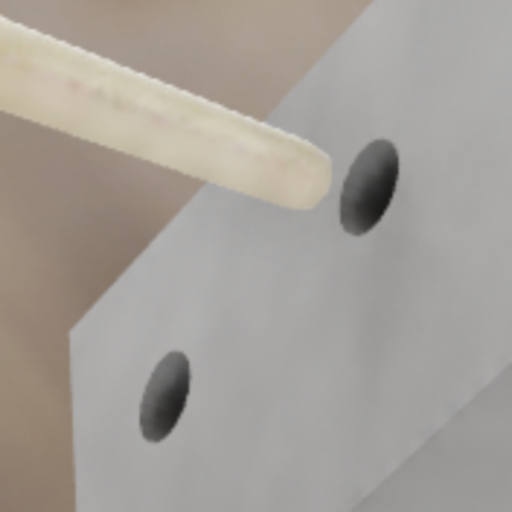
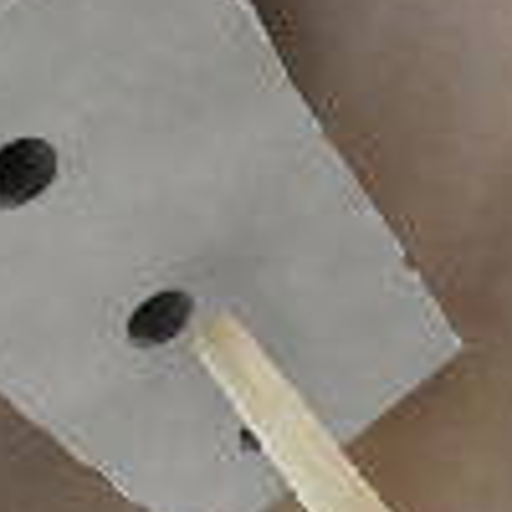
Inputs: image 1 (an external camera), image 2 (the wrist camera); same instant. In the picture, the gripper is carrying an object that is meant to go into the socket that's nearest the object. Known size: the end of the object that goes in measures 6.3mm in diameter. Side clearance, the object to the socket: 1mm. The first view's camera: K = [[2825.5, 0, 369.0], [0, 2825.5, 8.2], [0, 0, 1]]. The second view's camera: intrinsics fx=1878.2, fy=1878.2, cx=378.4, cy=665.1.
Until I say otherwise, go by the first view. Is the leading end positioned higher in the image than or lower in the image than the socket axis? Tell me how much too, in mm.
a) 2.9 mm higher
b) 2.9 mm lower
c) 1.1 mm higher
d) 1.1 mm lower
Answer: d
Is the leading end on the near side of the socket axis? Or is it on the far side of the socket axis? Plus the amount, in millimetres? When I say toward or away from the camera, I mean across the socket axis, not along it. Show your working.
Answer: The first view: leading end at [323, 184], socket at [368, 187]
The second view: leading end at [208, 325], socket at [159, 318]
Let g be the gap along the axis, d the offset away from the first view's camera, and s the offset downward in the first view
s ≈ 1.1 mm
In the first view it looks 3.5 mm out along the axis: 0.87 g + 0.49 d = 3.5
In the second view it looks 3.8 mm across the axis (right is positive): -0.69 d + 0.73 s = 3.8
Solving: g = 6.5 mm, d = -4.3 mm
Answer: 4.3 mm to the near side
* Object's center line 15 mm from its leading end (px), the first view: [161, 123]
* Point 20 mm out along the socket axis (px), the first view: [160, 108]
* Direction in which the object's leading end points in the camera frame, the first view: [0.82, 0.34, 0.46]
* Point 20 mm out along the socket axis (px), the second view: [252, 442]
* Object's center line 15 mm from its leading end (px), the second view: [280, 421]
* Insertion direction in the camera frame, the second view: [-0.54, -0.73, 0.41]
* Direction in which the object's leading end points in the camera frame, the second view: [-0.54, -0.74, 0.40]
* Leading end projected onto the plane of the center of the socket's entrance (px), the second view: [179, 287]
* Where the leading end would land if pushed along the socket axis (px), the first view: [388, 208]
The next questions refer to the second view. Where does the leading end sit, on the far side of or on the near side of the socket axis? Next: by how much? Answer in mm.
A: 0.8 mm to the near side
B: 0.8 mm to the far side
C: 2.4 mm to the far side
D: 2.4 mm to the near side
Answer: D
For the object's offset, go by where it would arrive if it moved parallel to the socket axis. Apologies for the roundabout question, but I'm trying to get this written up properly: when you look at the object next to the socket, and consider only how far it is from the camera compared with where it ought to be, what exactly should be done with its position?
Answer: Move it farther from the camera
